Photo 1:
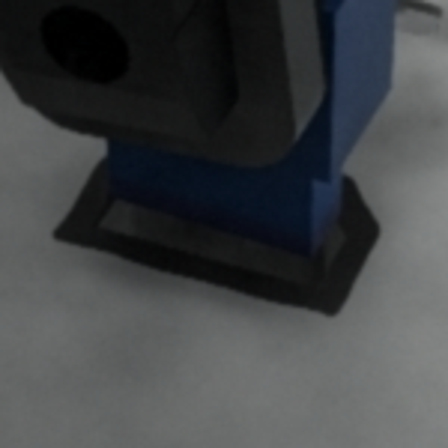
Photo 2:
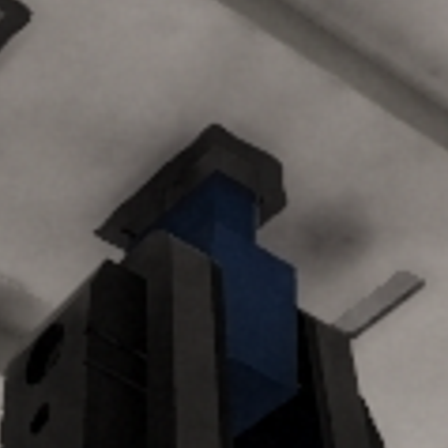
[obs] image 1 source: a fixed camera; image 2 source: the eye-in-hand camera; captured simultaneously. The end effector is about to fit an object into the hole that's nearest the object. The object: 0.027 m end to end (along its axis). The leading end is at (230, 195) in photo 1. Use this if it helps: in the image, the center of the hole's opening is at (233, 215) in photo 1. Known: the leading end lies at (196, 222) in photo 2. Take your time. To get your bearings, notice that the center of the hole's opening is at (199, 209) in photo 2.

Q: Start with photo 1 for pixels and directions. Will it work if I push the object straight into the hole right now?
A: Yes. It's lined up and straight, so slide it straight in.
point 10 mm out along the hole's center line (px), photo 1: (229, 119)
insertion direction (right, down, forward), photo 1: [-0.08, 0.74, 0.66]
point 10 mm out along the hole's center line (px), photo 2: (196, 273)
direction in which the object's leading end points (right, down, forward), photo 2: [0.02, -0.62, 0.79]
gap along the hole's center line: 2.3 mm
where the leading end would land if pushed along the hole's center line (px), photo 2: (197, 207)
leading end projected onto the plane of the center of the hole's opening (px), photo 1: (231, 217)
